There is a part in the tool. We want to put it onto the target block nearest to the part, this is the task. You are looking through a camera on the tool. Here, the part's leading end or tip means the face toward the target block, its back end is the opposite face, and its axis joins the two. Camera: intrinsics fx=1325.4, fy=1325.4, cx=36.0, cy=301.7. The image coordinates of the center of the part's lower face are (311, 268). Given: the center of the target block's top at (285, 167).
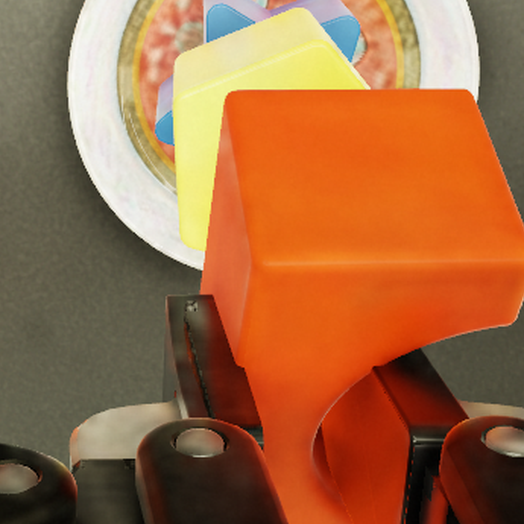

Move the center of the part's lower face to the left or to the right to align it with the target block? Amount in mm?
1.1 mm left
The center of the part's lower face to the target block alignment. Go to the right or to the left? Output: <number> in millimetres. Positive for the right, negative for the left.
-1.1
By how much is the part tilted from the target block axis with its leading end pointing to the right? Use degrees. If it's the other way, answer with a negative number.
-7
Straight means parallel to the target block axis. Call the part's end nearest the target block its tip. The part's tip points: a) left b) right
a
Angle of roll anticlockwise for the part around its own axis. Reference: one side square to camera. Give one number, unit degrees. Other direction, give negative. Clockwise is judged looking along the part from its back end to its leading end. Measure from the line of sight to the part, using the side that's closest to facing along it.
-17
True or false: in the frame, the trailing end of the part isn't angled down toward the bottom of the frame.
False
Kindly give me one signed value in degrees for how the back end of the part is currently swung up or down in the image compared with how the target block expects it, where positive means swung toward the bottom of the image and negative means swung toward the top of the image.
+26°
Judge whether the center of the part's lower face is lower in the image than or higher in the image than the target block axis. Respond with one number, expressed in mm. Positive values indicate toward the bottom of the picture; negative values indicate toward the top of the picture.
3.0
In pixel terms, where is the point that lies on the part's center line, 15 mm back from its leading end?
(329, 352)
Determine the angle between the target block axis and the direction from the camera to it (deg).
14
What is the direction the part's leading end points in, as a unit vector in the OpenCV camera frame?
[-0.01, -0.72, 0.69]
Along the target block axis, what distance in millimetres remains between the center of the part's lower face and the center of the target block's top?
Hard to tell from nearly end-on: probably 33 to 56 mm. A side view would settle it.
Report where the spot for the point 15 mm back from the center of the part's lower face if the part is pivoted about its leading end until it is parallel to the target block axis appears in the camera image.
(320, 307)
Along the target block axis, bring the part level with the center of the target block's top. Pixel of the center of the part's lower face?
(291, 185)
